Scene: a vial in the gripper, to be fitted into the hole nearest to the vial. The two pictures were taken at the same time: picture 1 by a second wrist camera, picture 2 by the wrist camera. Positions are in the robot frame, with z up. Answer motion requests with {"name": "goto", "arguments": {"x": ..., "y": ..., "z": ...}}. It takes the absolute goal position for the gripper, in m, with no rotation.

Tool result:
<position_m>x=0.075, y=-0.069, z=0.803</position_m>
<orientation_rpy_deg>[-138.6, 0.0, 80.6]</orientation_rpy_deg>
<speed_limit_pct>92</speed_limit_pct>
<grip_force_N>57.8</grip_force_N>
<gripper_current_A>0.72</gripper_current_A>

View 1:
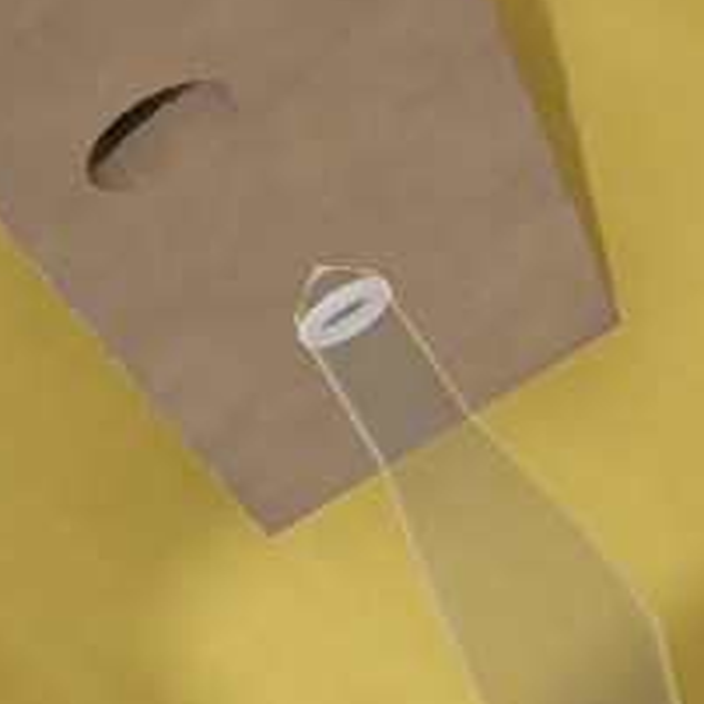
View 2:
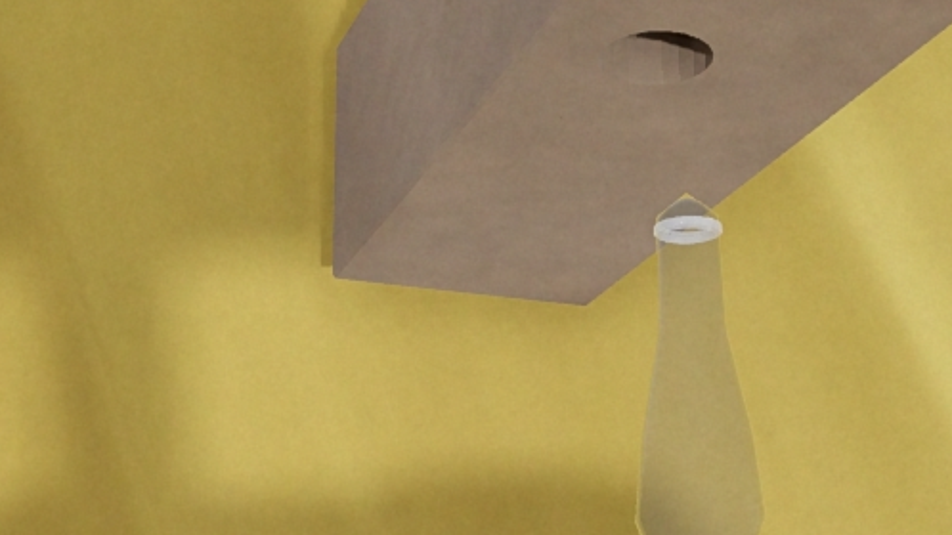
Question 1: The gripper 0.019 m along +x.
{"name": "goto", "arguments": {"x": 0.094, "y": -0.069, "z": 0.803}}
